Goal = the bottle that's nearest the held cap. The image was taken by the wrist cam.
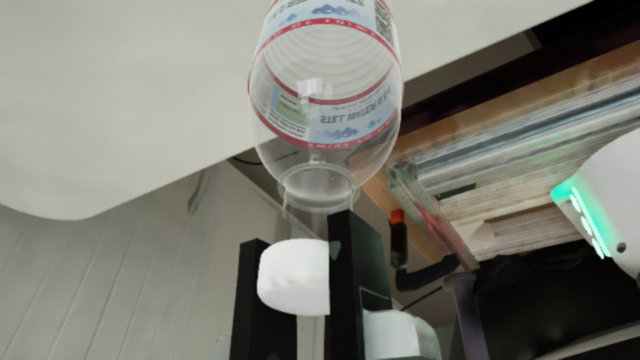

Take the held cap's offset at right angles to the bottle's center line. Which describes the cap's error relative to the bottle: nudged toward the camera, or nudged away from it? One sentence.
It's nudged away from the camera.
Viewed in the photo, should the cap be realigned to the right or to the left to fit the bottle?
Right
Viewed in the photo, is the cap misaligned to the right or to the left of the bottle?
Left
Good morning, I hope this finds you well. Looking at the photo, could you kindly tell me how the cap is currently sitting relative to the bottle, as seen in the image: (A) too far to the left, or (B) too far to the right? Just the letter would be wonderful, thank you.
A
